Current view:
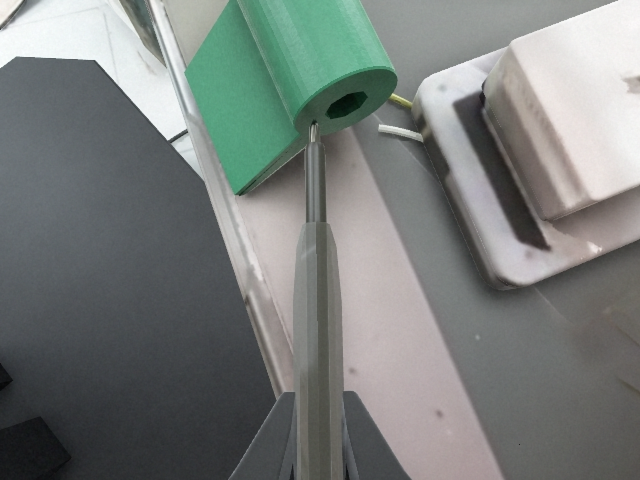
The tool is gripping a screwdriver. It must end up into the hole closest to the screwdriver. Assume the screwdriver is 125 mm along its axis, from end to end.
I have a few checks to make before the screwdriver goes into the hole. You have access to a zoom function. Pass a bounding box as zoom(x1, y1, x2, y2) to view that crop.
zoom(230, 50, 410, 230)
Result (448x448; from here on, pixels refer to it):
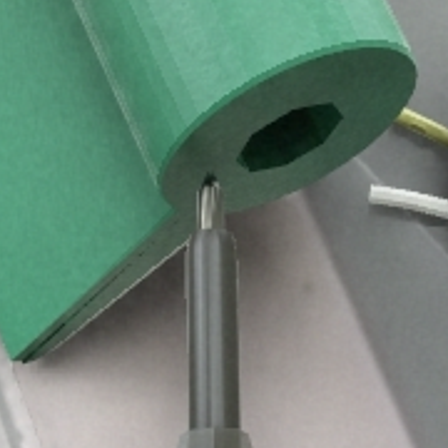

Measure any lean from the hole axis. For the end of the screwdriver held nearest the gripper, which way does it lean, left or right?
left

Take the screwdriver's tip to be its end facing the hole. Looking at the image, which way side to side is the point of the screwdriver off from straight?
Right

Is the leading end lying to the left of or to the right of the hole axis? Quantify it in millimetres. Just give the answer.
9 mm left

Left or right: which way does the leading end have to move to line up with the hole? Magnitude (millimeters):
9 mm right

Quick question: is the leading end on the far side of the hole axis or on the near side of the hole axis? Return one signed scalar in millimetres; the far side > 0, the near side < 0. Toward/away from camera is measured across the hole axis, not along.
-4

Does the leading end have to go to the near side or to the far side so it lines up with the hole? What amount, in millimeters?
4 mm to the far side
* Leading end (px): (210, 167)
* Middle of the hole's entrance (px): (289, 138)
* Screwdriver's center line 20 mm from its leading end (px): (213, 342)
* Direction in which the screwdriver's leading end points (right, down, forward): [-0.02, -0.98, 0.17]
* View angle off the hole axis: 66.8 degrees

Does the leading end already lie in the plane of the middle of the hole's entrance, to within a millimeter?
Yes
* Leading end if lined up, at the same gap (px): (290, 141)
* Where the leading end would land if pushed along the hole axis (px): (209, 164)
